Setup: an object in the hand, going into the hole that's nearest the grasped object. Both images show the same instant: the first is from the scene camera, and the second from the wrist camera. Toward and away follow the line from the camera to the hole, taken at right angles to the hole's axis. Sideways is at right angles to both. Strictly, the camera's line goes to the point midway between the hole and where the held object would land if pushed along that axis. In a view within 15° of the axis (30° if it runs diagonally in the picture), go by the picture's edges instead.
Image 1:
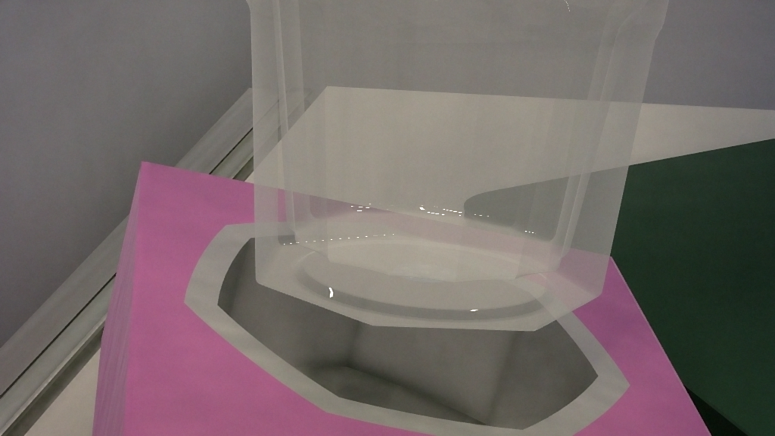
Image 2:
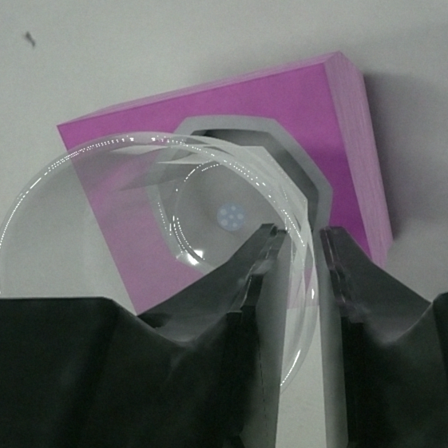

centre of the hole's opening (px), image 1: (407, 320)
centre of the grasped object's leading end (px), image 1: (424, 279)
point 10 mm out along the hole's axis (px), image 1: (421, 274)
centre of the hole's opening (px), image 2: (237, 206)
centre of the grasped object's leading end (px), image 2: (232, 216)
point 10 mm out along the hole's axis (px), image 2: (230, 215)
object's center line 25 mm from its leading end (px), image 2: (217, 231)
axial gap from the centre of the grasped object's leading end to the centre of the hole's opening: 8.9 mm
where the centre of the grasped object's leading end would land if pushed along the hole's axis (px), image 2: (238, 207)
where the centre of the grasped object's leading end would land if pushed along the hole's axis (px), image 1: (412, 320)

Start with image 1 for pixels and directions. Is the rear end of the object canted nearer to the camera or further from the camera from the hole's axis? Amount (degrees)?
7° further

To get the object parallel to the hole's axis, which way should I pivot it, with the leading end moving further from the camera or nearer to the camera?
further

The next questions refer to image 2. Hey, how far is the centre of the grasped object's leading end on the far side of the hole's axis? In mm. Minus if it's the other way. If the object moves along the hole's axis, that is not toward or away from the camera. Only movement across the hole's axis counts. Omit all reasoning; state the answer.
0.4
